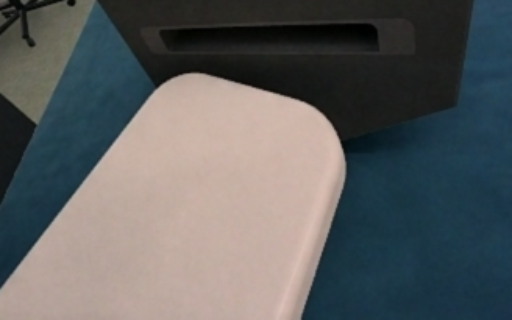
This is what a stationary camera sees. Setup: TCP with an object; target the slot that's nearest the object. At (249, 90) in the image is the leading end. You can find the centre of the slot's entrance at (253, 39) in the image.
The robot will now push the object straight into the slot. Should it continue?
No. Tilt the object's tail end 14.6° to the right and 4.8° toward the viewer, pivoting on its leading end. Roll it 2.3° clockwise, as seen from its tail end. Move the object 2 mm to the left and 11 mm toward the viewer. Then guide it straight in.
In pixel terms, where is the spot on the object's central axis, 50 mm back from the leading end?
(119, 314)
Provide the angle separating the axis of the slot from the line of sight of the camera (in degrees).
48.7°
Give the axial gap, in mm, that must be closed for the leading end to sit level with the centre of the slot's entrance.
7 mm
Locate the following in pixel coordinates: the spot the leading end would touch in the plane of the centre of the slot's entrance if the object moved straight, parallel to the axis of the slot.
(255, 68)
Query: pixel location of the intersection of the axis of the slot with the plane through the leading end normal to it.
(247, 61)
